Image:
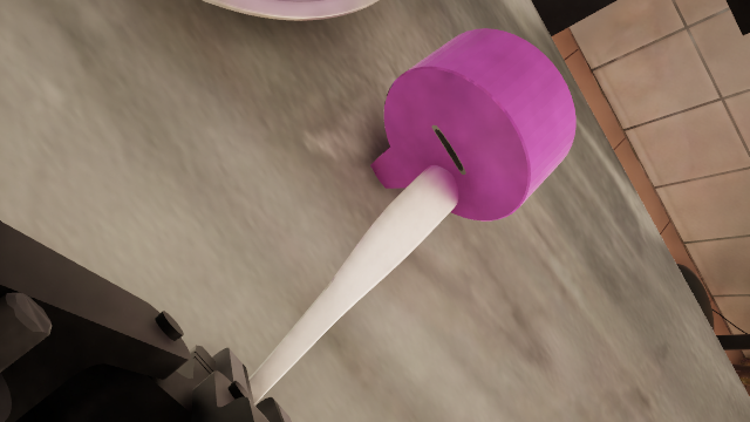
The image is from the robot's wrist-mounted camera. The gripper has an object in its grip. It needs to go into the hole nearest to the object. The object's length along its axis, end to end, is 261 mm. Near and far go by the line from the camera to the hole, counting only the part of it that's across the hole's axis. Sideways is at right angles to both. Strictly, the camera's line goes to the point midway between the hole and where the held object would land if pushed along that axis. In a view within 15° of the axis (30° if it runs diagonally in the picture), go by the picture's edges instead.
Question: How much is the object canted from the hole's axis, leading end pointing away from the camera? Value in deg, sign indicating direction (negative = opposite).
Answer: 1

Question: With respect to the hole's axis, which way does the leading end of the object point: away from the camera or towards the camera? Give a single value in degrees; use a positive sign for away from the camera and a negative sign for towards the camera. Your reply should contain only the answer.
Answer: 1

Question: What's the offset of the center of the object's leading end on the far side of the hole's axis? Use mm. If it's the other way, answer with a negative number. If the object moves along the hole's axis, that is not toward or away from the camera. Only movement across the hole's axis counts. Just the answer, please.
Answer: -0.2

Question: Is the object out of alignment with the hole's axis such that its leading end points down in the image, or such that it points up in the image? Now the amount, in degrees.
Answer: Up, 4 degrees

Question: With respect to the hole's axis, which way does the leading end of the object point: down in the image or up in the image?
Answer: Up
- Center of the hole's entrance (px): (449, 150)
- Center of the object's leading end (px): (451, 175)
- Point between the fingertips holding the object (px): (225, 420)
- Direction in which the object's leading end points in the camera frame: [0.60, -0.61, 0.52]
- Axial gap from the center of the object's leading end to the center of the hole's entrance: 7.3 mm
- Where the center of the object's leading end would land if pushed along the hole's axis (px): (463, 164)
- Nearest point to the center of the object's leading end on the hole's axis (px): (437, 160)
